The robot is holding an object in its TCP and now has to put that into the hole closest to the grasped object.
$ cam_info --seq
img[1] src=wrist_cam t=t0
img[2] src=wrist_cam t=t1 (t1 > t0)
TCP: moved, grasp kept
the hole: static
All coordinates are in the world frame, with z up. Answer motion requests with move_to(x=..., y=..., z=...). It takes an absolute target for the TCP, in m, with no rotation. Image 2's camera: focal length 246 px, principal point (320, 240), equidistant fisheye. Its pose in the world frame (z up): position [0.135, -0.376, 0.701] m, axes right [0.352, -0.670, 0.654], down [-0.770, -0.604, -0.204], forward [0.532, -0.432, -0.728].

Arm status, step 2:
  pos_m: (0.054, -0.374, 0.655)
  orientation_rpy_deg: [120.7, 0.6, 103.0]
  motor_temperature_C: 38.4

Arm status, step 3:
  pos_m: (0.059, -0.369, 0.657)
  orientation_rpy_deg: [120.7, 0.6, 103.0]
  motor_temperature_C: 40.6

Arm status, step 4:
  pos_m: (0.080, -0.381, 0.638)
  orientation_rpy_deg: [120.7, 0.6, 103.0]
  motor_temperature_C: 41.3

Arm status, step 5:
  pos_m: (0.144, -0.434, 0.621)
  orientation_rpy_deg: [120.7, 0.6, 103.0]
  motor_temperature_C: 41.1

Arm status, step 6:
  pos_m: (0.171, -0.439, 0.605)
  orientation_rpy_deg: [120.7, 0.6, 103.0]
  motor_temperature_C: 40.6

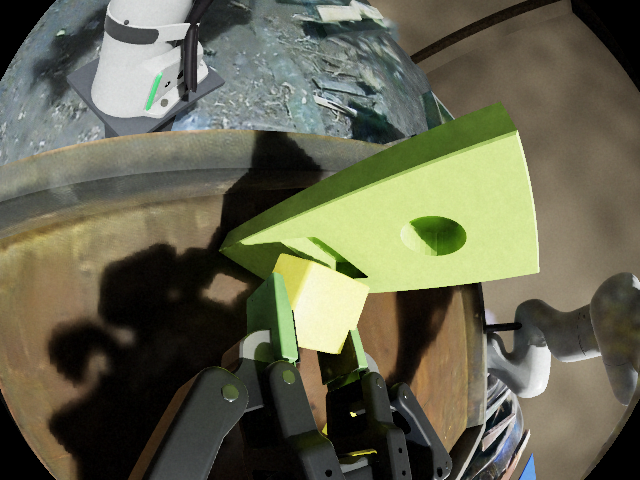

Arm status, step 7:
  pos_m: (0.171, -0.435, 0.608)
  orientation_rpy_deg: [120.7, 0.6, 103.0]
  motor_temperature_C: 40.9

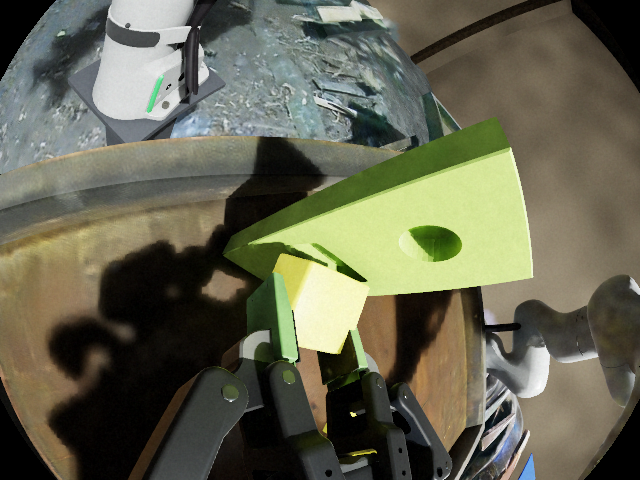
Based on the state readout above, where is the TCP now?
(0.171, -0.435, 0.608)

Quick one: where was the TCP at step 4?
(0.080, -0.381, 0.638)
